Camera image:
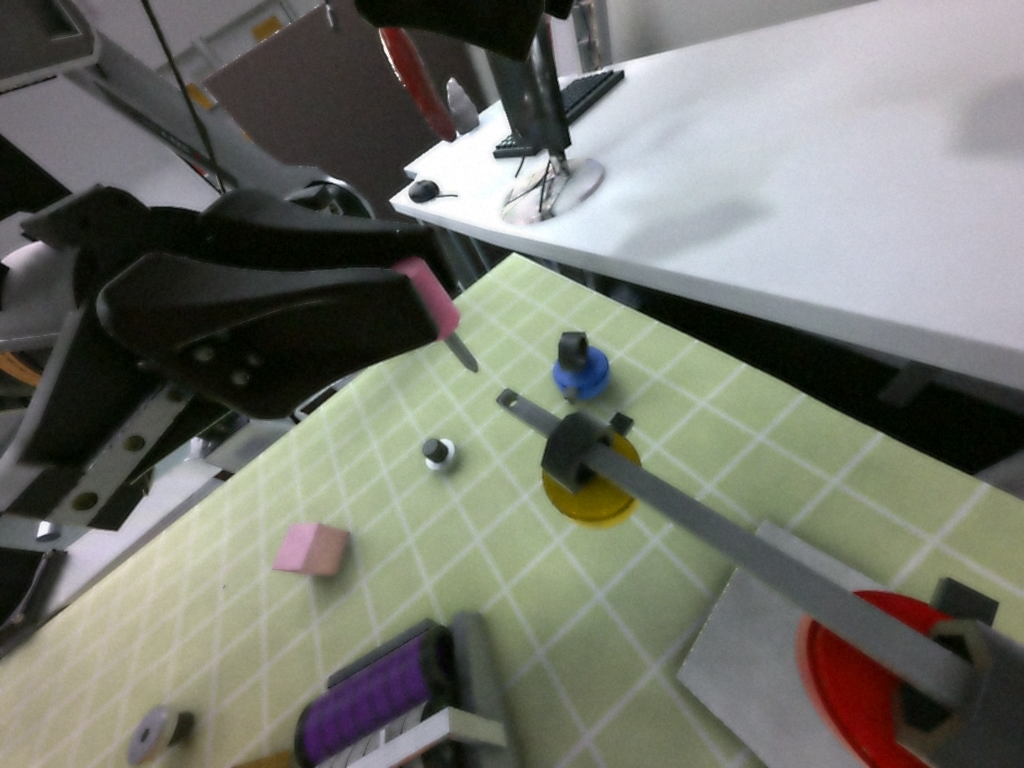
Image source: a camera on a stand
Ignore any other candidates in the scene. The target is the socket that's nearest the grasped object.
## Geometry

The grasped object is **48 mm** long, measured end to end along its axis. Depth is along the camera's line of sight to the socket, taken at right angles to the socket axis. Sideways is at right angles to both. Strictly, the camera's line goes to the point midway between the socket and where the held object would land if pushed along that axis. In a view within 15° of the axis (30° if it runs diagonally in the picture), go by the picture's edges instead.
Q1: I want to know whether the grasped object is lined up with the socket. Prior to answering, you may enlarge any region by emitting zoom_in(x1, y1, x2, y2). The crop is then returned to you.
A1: zoom_in(400, 320, 540, 460)
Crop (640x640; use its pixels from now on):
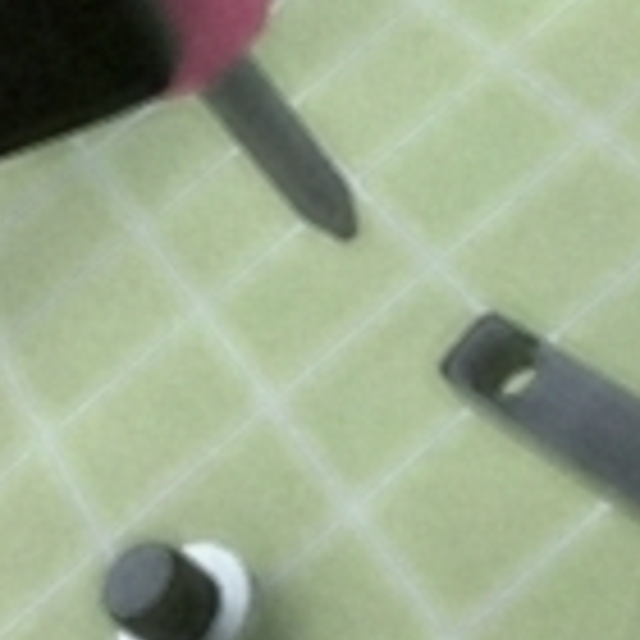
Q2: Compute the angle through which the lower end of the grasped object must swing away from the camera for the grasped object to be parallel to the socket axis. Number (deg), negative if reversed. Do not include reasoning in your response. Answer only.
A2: 0
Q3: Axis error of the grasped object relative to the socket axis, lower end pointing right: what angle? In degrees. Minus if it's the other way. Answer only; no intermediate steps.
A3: 0
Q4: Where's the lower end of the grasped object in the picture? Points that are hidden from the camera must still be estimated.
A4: (350, 234)
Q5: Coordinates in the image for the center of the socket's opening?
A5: (505, 364)
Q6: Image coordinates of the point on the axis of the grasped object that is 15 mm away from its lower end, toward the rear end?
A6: (262, 124)
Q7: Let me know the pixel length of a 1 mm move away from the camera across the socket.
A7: 7.6
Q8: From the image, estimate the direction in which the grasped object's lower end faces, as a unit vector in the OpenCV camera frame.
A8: [0.39, 0.56, 0.73]
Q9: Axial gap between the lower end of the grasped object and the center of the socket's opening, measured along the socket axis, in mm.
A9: 26.6 mm
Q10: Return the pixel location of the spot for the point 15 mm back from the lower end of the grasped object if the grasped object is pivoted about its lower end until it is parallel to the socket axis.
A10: (264, 123)
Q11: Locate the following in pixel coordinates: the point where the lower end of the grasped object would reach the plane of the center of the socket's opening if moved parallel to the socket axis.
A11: (471, 390)
